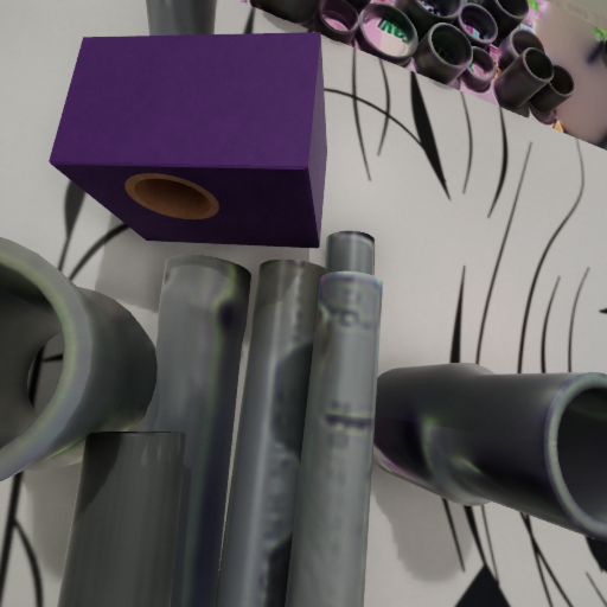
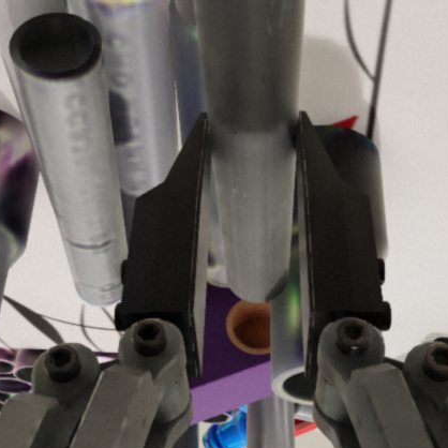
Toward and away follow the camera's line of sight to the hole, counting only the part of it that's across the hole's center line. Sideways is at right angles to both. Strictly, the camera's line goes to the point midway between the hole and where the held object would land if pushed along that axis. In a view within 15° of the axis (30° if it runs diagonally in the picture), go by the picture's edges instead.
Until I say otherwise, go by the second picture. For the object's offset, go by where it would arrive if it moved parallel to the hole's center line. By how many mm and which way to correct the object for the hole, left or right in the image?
1.9 mm right
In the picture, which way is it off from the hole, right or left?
left
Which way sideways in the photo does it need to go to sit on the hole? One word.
right
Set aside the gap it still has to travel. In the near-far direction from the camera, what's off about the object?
It's too near the camera.
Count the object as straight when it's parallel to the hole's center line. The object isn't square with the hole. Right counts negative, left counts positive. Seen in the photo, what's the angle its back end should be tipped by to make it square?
-3°
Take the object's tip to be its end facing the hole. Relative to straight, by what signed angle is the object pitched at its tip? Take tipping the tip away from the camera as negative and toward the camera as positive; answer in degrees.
-6°
